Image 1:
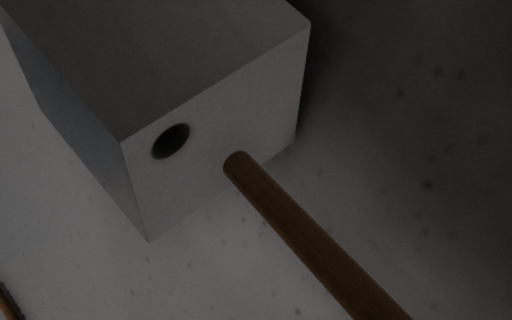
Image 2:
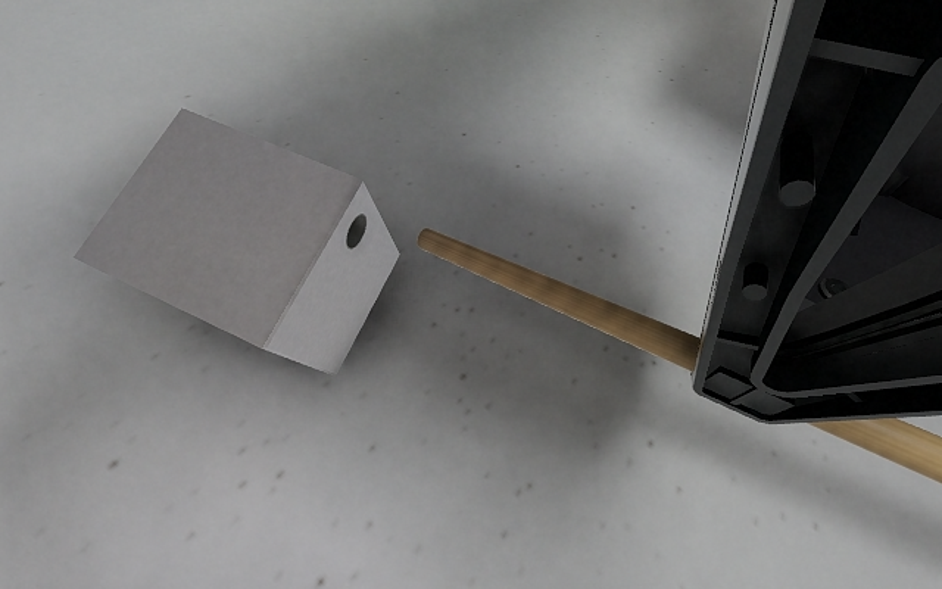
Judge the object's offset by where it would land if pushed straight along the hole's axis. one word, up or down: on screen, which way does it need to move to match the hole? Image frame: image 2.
down
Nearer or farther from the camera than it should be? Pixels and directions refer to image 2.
farther
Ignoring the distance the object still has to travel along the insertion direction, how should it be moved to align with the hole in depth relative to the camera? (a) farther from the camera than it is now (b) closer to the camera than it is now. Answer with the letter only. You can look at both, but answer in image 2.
b
